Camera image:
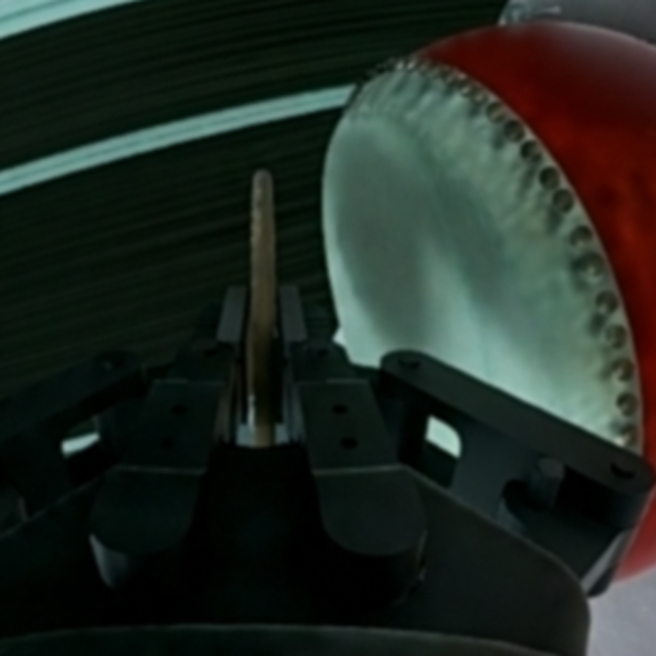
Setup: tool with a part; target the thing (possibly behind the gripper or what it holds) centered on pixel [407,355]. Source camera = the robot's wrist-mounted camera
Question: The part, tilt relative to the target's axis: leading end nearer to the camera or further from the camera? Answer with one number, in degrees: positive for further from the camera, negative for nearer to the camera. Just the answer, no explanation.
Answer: -4

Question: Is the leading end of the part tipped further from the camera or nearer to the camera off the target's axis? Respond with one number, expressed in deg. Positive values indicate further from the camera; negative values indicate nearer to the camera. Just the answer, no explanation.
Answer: -4

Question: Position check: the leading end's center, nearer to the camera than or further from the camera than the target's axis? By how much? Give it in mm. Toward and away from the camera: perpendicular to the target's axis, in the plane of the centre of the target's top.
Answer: Unclear from this view: somewhere between 6.0 mm nearer and 4.0 mm further. I'd look again from closer, or from another side.

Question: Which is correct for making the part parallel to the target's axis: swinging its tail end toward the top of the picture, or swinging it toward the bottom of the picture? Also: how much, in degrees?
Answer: 16° down

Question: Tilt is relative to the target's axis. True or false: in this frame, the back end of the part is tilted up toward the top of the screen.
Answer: True

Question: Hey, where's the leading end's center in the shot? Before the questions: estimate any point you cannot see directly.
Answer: (270, 392)

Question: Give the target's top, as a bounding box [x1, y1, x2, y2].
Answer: [321, 108, 558, 584]

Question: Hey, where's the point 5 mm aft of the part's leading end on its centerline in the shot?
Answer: (257, 392)

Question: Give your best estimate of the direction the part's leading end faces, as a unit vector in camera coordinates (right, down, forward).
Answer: [1.00, -0.01, 0.02]

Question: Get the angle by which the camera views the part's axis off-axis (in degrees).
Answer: 89

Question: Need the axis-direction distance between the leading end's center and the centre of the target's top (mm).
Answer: 54.2

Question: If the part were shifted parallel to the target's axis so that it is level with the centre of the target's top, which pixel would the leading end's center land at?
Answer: (407, 348)
